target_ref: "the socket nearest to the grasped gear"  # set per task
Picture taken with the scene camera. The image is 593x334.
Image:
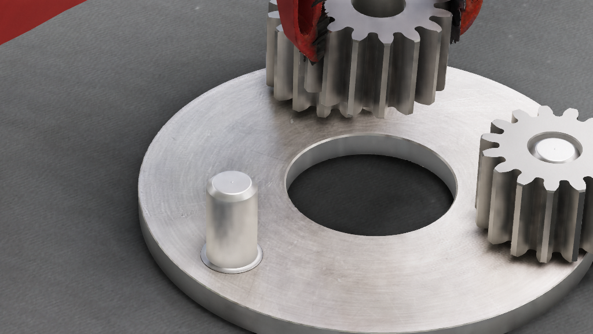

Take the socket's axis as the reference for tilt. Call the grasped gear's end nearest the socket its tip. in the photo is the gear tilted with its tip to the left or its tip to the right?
left

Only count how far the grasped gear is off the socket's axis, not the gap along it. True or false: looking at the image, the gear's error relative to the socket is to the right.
False

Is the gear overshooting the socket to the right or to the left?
left

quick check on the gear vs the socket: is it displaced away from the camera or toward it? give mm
away from the camera, 6.2 mm
